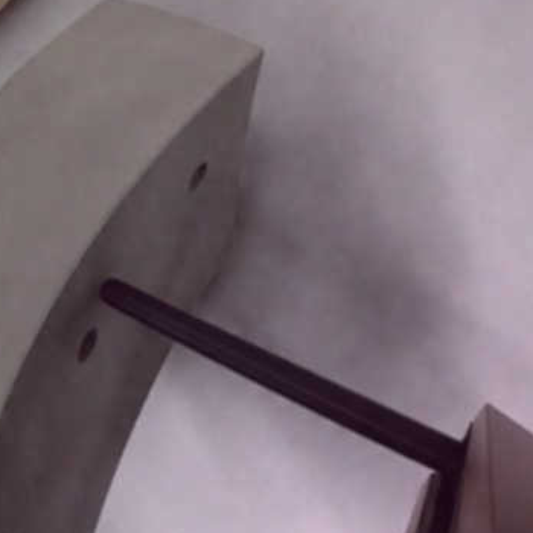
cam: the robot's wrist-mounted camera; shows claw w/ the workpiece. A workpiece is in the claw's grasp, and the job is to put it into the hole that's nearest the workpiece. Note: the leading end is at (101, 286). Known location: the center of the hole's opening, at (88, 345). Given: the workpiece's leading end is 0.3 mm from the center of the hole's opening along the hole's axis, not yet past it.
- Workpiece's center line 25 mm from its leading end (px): (238, 354)
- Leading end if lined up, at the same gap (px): (89, 346)
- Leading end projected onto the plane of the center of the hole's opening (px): (100, 285)
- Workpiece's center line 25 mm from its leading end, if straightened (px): (238, 353)

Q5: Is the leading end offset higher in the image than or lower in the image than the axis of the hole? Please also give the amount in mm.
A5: 9.0 mm higher

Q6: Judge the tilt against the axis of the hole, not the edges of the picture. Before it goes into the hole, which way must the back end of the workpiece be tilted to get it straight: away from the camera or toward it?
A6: The back end must be tilted 4° toward the camera.

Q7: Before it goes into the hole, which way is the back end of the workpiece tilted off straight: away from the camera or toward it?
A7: The back end is tilted 4° away from the camera.

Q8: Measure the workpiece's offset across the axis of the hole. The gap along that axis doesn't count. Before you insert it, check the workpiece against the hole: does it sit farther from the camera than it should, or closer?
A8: Closer

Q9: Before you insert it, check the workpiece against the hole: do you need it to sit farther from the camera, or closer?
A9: Farther
